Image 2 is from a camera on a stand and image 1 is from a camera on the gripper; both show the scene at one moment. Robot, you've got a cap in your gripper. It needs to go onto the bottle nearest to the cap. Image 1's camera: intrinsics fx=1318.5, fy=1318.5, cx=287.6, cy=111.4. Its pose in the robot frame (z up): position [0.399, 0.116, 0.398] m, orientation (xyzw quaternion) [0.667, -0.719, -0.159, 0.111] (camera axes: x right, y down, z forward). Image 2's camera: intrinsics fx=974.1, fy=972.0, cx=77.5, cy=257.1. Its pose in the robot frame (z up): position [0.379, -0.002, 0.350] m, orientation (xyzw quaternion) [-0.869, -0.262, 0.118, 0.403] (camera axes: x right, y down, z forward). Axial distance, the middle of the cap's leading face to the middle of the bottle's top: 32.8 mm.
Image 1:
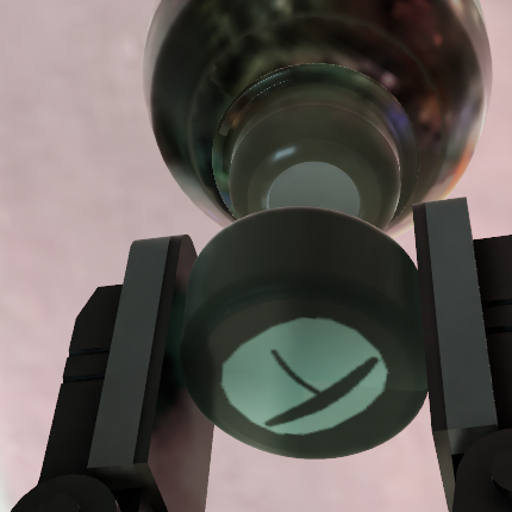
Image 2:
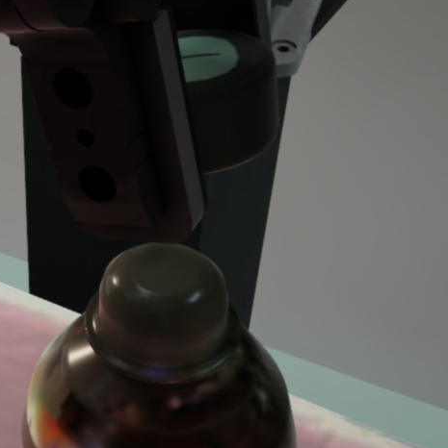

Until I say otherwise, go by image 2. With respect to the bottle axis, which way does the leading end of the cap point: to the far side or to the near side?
near side
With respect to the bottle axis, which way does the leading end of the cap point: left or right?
right
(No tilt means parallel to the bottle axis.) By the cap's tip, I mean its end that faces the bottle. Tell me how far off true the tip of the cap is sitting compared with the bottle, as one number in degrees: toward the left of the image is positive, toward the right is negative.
-8°
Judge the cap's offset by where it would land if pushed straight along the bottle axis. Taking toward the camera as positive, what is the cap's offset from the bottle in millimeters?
2.2 mm
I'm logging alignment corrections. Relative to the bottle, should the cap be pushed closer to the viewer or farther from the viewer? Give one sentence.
It should be pushed farther from the viewer.
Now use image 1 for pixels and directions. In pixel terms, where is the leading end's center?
(307, 293)
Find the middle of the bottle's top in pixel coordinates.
(313, 202)
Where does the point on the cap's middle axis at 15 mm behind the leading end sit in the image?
(302, 377)
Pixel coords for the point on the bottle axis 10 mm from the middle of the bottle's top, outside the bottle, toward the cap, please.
(311, 233)
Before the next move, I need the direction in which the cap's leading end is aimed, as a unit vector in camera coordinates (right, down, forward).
[0.05, -0.53, 0.85]
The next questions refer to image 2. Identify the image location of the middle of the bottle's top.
(165, 271)
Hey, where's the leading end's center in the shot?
(192, 139)
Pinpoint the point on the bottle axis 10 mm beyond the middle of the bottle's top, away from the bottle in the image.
(168, 231)
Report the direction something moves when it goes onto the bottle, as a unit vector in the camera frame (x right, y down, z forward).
[-0.01, 0.76, 0.65]
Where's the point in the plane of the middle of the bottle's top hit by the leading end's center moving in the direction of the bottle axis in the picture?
(179, 279)
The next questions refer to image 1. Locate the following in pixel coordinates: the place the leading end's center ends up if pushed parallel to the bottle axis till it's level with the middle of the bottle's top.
(316, 180)
